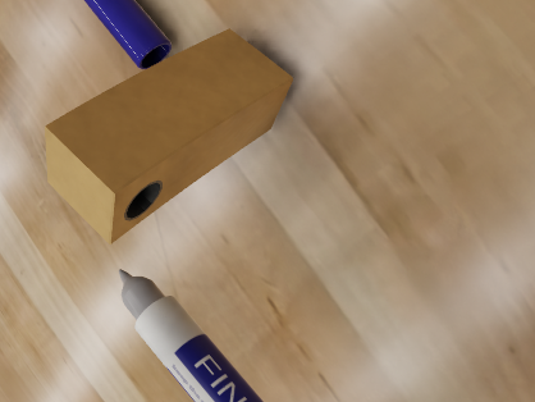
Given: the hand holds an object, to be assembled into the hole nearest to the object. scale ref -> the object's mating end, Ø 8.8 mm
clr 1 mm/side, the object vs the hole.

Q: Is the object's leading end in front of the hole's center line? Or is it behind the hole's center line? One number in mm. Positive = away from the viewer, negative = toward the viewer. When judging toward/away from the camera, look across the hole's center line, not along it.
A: 6.8

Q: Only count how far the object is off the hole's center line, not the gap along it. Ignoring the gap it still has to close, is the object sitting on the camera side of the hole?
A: No

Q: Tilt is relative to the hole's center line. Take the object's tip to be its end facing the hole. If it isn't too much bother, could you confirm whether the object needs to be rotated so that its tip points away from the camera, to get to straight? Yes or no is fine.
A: No

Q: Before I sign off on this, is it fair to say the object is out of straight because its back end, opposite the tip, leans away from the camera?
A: No

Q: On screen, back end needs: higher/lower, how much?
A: Higher, 5°
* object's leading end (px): (119, 270)
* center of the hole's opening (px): (143, 200)
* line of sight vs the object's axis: 61°
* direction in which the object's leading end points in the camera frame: [-0.66, -0.71, 0.25]
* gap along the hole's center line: 5.3 mm
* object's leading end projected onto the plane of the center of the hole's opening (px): (105, 255)
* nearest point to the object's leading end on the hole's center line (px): (159, 215)
